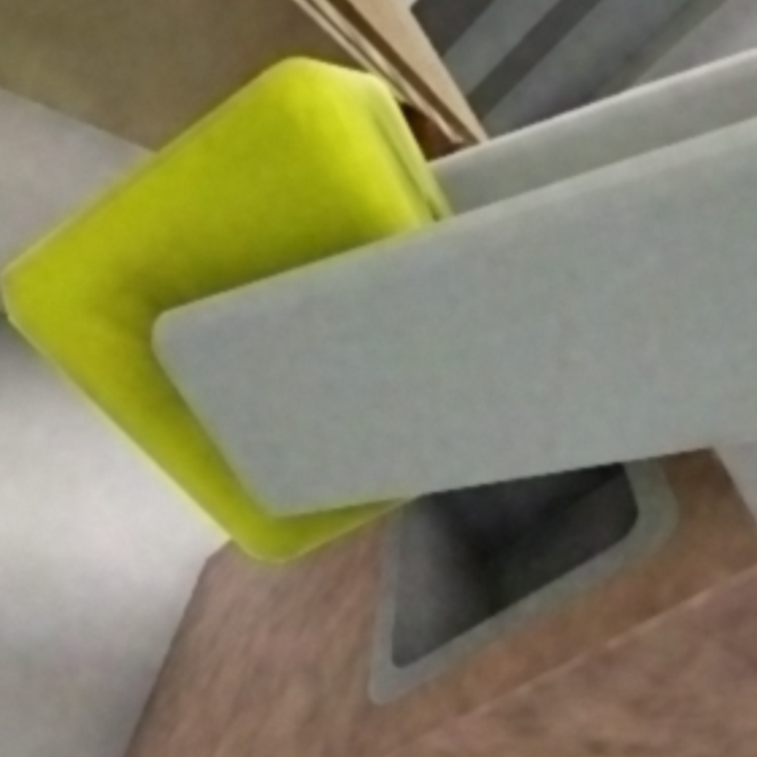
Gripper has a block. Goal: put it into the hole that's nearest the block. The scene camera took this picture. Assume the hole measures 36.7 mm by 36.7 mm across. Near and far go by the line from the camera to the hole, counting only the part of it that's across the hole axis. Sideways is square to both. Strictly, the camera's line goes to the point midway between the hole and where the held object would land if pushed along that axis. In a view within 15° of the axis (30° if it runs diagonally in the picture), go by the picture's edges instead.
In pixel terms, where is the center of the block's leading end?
(407, 447)

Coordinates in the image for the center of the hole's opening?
(494, 506)

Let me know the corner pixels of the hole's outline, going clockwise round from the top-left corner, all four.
(404, 494), (585, 361), (645, 526), (389, 677)

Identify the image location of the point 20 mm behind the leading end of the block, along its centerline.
(304, 302)

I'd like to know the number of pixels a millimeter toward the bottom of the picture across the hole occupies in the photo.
7.4

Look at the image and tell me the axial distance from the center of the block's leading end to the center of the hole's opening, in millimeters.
12.5

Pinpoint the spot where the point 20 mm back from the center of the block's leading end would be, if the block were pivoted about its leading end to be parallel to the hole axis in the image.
(274, 330)

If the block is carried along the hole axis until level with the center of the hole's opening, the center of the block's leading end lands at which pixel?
(470, 504)

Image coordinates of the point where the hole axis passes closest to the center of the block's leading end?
(429, 447)

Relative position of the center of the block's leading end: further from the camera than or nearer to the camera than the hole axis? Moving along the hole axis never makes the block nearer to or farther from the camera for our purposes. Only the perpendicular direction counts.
further

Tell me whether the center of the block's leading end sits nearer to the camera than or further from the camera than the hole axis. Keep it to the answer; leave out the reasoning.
further

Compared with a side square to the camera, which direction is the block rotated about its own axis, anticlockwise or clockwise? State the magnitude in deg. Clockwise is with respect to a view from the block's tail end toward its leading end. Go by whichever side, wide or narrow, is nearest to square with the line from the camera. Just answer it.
21° clockwise

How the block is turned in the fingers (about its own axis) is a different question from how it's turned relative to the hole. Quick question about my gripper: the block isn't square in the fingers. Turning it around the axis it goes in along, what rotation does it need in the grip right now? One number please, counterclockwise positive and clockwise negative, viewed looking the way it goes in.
-2°

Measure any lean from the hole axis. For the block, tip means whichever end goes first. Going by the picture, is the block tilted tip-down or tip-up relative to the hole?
tip-down

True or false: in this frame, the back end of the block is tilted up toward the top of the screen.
True

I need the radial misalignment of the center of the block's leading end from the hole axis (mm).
5.8
